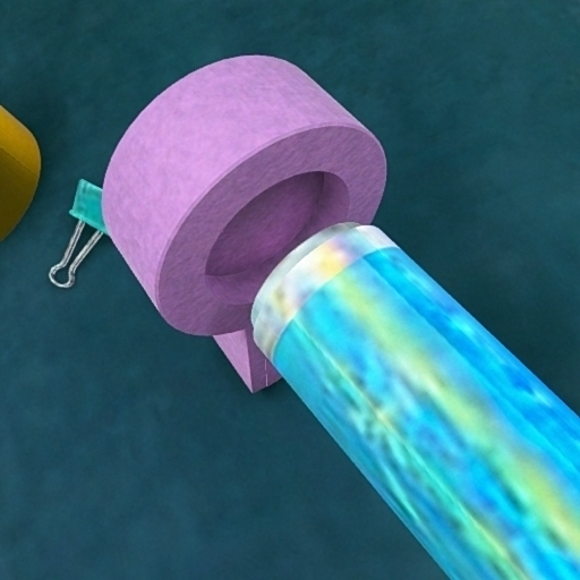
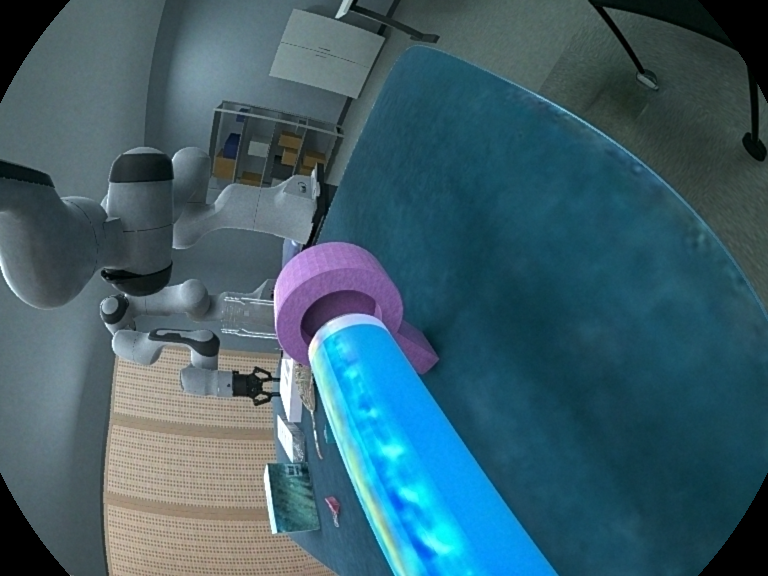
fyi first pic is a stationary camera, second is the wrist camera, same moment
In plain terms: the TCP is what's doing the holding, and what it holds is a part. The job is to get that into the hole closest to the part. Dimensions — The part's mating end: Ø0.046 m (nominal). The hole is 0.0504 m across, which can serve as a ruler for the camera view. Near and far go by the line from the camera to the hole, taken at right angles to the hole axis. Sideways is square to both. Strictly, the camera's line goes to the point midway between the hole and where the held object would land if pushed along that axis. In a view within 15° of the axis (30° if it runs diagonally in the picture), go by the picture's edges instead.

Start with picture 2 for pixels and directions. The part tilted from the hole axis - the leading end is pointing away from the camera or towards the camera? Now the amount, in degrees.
away, 1°
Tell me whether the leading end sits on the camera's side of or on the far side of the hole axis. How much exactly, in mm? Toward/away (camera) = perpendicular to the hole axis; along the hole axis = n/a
far side, 0.1 mm
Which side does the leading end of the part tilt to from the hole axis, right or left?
left
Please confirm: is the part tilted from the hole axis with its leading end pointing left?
yes
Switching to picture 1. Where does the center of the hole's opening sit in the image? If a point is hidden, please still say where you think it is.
[280, 242]
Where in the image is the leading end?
[309, 278]
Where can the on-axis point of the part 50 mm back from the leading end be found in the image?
[437, 415]
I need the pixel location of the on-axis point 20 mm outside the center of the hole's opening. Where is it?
[321, 290]
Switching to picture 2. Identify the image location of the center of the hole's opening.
[342, 325]
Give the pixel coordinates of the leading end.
[347, 342]
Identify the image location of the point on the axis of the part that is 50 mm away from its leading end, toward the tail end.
[380, 411]
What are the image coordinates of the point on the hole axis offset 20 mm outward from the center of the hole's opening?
[350, 348]
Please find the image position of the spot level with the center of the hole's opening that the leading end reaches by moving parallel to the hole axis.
[341, 326]
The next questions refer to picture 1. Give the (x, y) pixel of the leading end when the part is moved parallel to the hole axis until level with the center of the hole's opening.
[279, 243]
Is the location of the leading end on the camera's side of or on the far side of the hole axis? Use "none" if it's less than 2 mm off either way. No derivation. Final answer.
none
